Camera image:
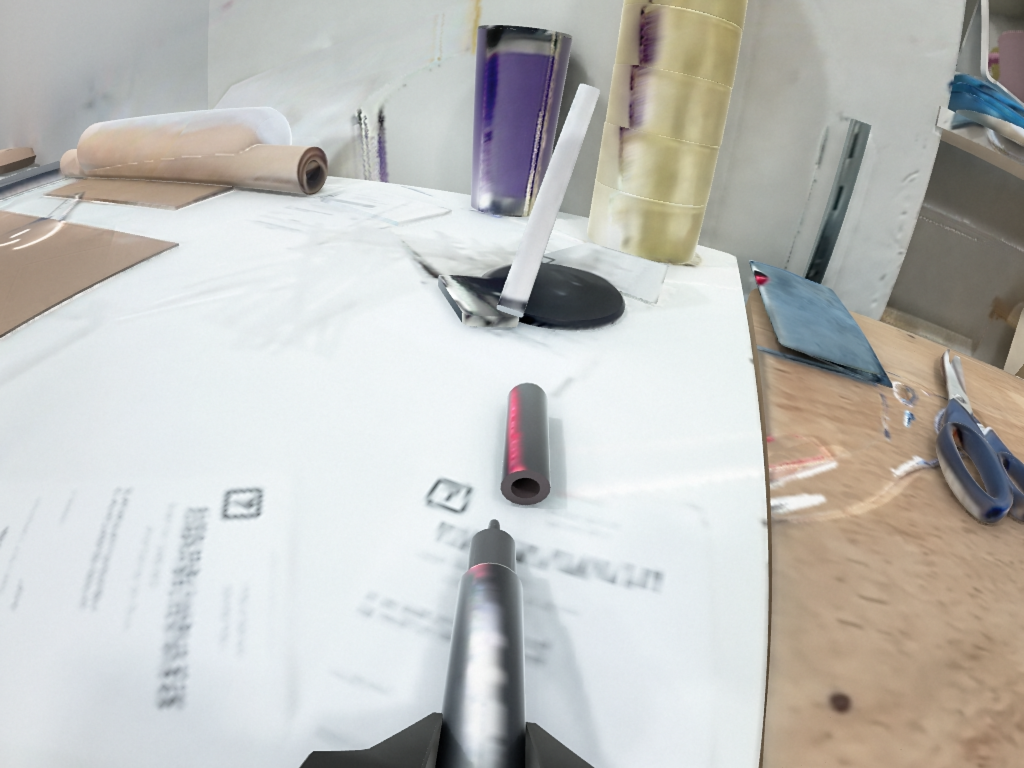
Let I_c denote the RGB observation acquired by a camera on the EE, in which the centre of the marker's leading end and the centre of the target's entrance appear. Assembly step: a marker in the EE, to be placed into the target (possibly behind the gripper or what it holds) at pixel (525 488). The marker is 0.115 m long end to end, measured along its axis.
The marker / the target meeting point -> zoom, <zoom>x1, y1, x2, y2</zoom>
<zoom>390, 390, 660, 660</zoom>
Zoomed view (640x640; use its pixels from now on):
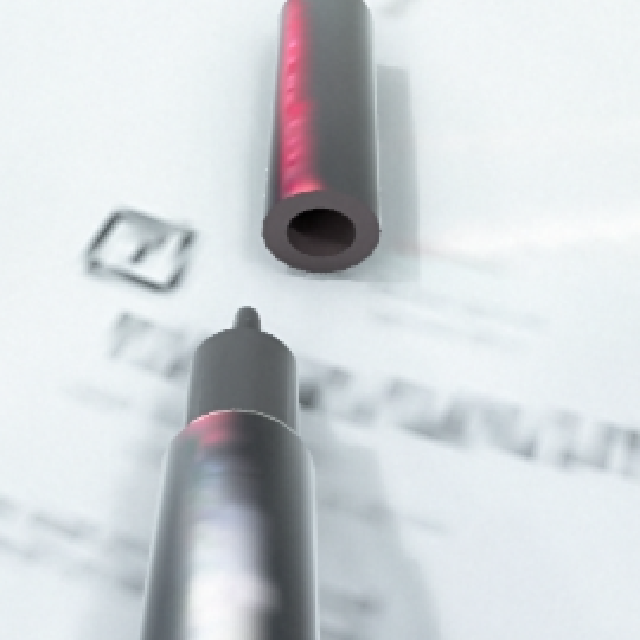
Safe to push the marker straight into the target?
Not yet. Swing the marker's back end 19 deg to the far side, pivoting on its leading end. Move the marker 0.85 cm right and 0.44 cm to the far side. Then slide it straight in.
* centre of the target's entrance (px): (321, 232)
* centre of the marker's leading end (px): (247, 315)
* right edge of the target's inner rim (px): (356, 234)
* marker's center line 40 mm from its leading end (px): (233, 541)
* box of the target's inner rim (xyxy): [285, 207, 356, 256]
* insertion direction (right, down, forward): [0.04, -0.56, 0.83]
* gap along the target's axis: 1.84 cm
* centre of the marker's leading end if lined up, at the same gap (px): (318, 342)
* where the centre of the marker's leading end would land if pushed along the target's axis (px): (256, 205)
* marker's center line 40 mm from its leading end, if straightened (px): (222, 624)
